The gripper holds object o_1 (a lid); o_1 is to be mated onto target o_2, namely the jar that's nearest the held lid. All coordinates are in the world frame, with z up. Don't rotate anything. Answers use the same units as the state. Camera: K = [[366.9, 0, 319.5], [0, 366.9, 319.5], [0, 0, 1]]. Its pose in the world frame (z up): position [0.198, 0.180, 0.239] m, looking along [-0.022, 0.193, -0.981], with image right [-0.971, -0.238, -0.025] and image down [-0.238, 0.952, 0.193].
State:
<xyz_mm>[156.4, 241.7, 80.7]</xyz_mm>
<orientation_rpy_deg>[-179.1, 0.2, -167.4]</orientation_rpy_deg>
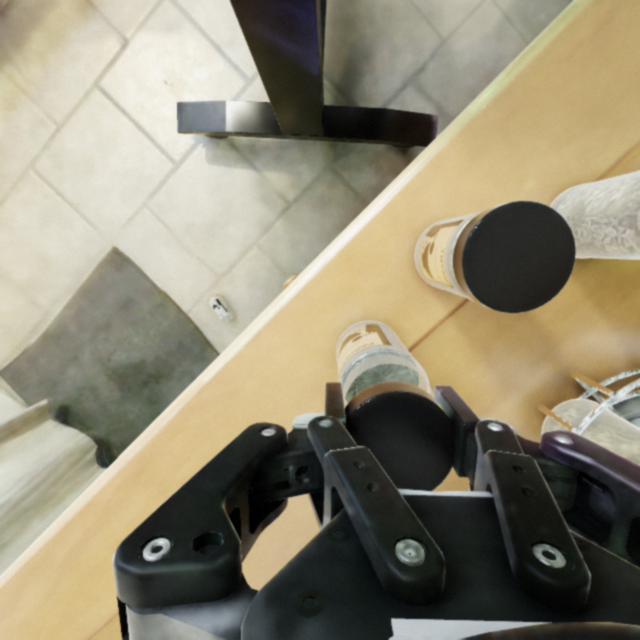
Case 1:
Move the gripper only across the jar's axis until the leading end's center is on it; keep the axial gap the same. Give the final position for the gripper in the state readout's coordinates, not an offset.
[157.3, 235.8, 80.7]
